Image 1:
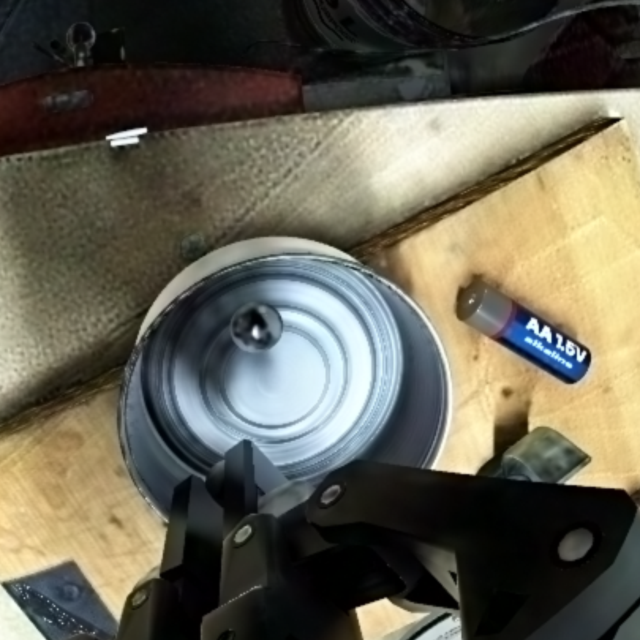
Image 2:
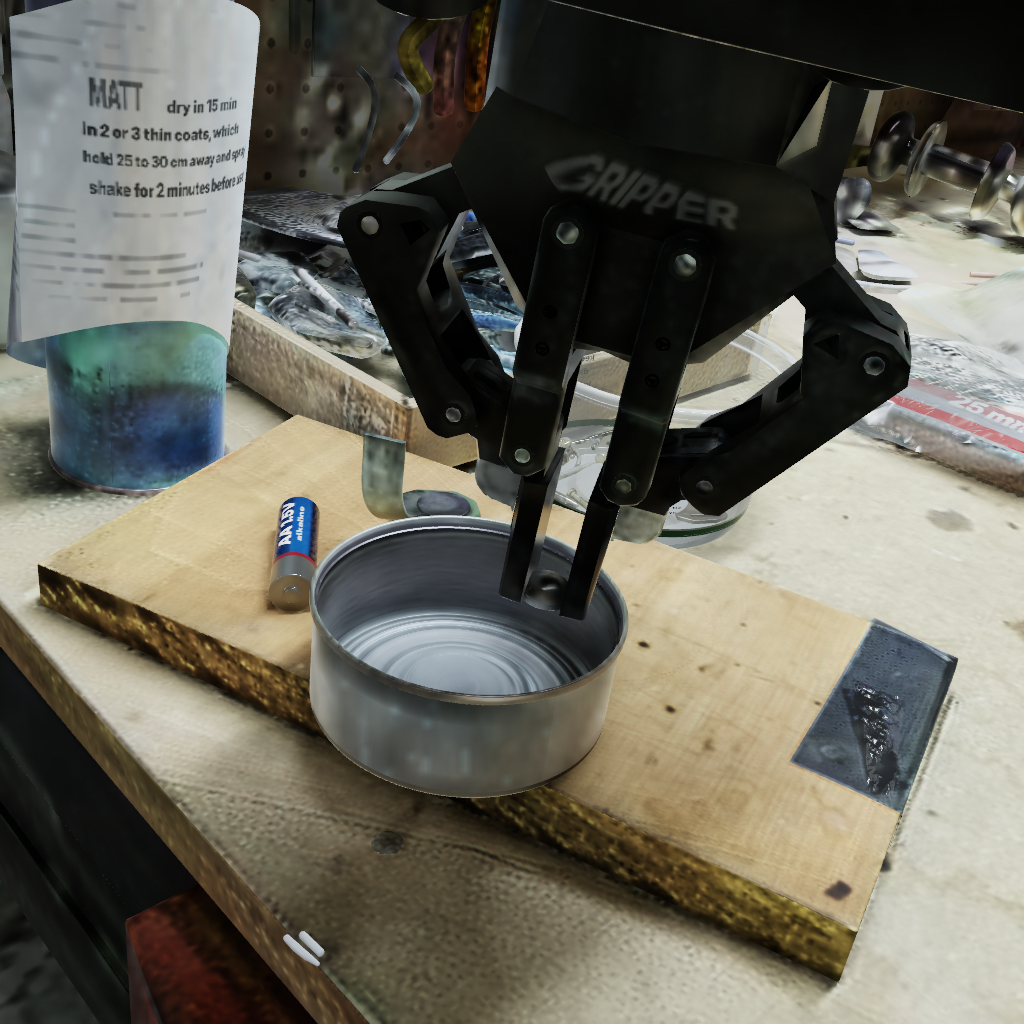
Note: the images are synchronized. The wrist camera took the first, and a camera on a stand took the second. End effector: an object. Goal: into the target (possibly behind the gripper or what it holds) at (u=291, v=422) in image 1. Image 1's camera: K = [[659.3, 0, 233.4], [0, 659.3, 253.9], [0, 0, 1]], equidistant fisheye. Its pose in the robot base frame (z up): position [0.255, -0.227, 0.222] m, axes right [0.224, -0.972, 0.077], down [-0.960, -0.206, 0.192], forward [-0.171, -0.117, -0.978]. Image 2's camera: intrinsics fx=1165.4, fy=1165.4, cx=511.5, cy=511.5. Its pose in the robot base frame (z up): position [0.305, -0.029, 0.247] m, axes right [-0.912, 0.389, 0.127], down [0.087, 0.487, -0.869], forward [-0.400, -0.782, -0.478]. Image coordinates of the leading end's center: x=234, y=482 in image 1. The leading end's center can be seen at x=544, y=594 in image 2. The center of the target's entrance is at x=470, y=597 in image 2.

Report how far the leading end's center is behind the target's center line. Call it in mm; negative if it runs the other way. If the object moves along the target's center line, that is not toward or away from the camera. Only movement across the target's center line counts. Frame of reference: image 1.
9.5

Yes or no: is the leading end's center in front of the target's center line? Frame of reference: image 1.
No

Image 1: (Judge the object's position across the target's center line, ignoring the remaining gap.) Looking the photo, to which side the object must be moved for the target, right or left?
Right

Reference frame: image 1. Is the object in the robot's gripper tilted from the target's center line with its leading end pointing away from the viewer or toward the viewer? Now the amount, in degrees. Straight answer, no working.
0°
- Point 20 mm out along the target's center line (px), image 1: x=305, y=461
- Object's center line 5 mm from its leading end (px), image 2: x=548, y=579
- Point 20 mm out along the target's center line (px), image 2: x=479, y=533
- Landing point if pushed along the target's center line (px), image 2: x=541, y=613
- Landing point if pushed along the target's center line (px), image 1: x=232, y=470

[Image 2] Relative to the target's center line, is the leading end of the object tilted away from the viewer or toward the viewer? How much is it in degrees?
Away, 3°
